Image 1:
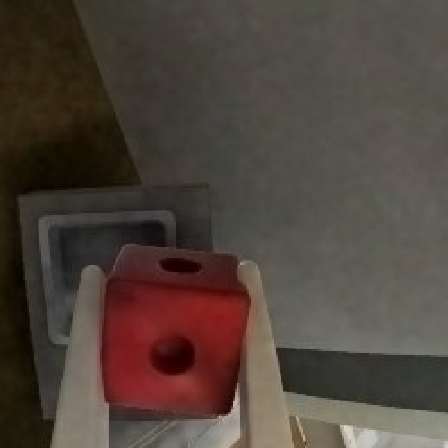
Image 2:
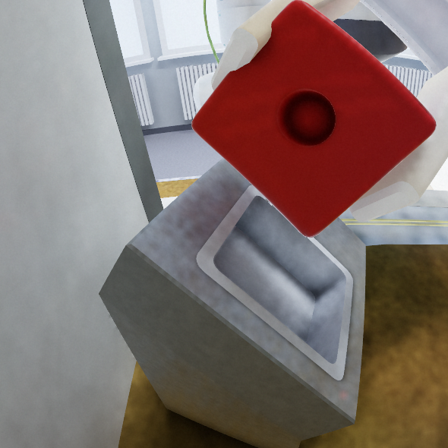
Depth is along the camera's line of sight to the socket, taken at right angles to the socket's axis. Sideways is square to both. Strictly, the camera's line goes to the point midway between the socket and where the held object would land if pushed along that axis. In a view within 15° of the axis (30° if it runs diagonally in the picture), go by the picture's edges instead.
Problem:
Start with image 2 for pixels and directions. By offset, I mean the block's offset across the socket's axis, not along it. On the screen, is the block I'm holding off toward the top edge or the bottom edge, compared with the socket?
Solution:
top

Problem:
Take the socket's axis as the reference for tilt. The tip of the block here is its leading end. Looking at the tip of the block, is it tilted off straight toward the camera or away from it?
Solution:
Toward

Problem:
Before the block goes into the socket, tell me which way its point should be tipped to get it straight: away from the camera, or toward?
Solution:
Away
